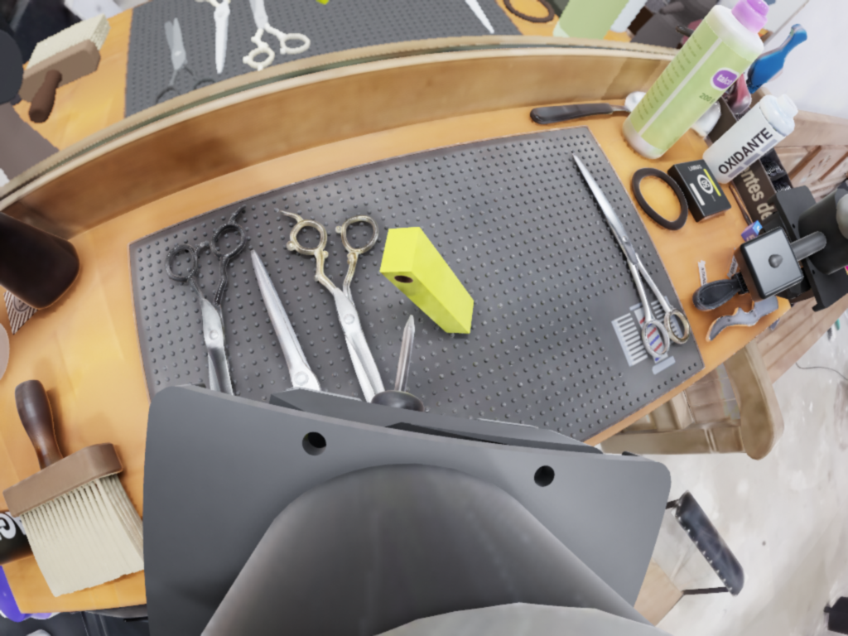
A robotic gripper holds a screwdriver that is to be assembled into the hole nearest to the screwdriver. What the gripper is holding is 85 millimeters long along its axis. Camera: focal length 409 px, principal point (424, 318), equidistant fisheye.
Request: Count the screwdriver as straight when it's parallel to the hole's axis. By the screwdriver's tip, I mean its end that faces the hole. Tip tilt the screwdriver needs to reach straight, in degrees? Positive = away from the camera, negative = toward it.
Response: -8°
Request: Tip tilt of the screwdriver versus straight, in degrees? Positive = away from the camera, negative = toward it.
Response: +8°
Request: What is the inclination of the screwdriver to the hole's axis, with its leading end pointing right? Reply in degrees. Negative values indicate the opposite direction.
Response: 0
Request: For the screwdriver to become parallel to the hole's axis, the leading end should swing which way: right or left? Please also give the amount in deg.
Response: 0 deg
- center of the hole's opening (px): (403, 279)
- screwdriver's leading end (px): (411, 315)
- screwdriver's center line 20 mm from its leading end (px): (405, 356)
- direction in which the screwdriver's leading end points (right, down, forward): [0.13, -0.90, 0.42]
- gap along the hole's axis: 16.8 mm
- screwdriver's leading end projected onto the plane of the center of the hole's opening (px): (417, 281)
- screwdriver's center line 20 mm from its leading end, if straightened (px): (404, 357)
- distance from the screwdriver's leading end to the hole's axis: 6.6 mm
